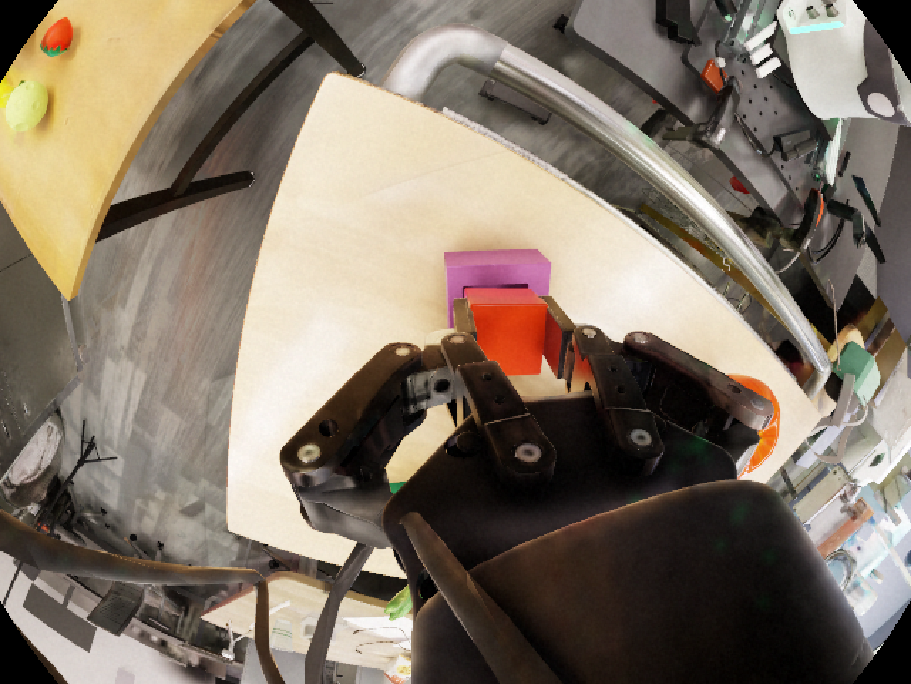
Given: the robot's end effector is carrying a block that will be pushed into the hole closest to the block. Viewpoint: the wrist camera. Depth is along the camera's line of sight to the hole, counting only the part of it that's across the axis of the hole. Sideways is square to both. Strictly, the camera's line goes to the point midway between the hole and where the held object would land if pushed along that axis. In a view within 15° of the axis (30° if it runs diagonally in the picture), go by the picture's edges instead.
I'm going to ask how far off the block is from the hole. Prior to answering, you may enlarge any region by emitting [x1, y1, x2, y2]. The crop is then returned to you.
[430, 250, 580, 400]
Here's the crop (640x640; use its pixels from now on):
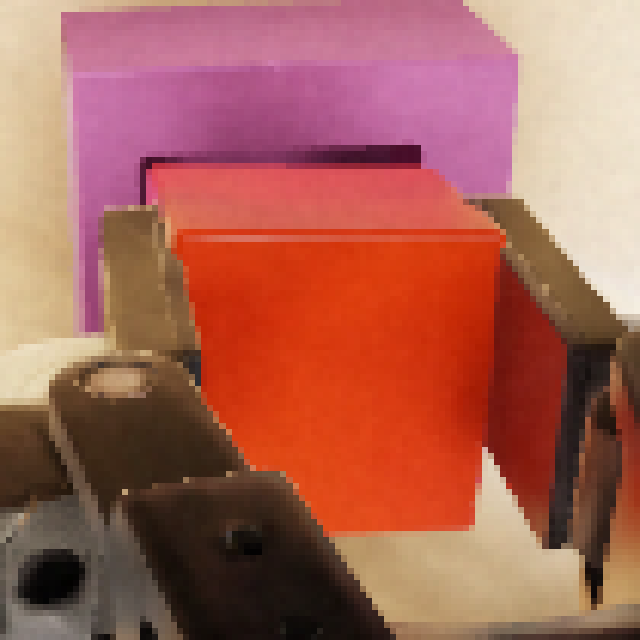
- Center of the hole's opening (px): (280, 278)
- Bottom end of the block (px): (287, 304)
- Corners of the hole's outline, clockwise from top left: (138, 156), (422, 143), (406, 389), (144, 407)
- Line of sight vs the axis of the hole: 28°
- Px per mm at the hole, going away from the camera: 7.3
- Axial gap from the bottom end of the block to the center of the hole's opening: 11.0 mm
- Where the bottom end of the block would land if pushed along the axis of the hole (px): (271, 263)
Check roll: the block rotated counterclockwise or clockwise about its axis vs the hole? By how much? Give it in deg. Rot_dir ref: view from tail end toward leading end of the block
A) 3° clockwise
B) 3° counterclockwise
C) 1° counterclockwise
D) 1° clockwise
A
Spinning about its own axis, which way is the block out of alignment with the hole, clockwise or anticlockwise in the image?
It's out clockwise.
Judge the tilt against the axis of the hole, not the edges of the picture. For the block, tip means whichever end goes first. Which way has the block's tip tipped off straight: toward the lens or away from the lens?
Away from the lens, by 8°.
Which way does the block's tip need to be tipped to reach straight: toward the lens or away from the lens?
Toward the lens, by 8°.
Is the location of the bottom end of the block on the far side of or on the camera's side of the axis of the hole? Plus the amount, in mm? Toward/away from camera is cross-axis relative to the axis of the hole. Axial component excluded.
Camera's side, 2.4 mm
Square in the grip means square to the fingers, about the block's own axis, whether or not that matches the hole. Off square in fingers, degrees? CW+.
+2°
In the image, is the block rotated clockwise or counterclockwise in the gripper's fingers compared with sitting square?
clockwise
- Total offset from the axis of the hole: 2.4 mm
